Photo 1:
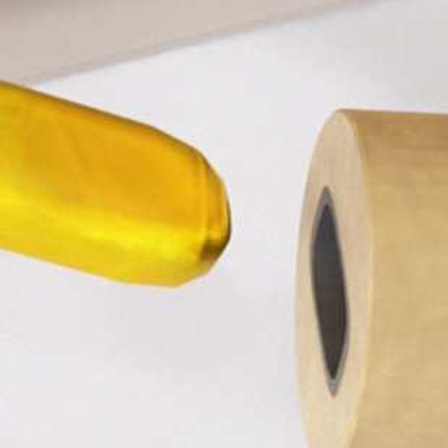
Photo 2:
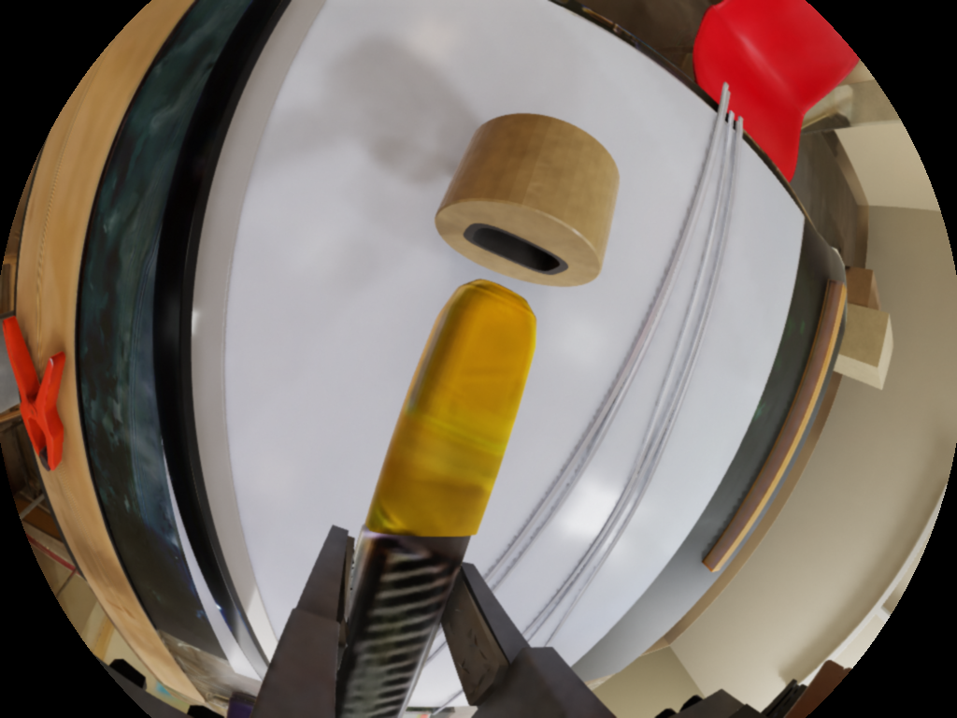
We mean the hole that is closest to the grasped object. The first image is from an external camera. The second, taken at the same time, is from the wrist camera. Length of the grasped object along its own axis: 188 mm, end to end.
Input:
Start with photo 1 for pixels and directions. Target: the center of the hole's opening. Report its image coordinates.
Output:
(329, 290)

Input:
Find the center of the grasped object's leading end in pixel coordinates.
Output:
(226, 229)

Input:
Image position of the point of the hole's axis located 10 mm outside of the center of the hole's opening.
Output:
(268, 288)

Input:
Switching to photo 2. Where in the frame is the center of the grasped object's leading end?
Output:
(501, 289)

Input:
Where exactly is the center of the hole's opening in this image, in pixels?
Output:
(515, 250)

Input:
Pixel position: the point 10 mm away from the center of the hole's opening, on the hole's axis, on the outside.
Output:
(507, 276)

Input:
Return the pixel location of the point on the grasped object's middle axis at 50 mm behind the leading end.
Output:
(447, 456)

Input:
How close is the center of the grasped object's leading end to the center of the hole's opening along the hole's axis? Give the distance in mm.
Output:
18.0 mm

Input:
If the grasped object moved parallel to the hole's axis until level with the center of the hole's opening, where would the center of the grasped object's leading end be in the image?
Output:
(518, 237)

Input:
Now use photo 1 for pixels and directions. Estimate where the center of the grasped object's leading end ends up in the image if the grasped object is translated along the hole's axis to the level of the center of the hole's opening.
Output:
(337, 233)

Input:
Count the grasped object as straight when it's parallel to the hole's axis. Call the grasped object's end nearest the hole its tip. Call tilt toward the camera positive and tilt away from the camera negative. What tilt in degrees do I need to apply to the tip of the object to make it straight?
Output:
+8°

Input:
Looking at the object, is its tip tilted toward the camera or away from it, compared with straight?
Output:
away

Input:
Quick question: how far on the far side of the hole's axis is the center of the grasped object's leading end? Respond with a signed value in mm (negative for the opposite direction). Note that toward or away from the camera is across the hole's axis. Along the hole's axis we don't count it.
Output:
-4.8

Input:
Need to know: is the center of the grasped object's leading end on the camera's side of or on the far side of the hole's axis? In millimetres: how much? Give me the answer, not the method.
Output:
camera's side, 4.8 mm

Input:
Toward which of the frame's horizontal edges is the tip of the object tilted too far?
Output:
Toward the bottom edge

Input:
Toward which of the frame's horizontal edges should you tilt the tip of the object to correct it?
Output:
Toward the top edge

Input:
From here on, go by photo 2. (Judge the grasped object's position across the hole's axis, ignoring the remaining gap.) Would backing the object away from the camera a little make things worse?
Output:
No

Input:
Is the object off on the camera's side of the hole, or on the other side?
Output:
the camera's side

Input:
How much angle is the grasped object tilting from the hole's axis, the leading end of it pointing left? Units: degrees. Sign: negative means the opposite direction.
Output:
0
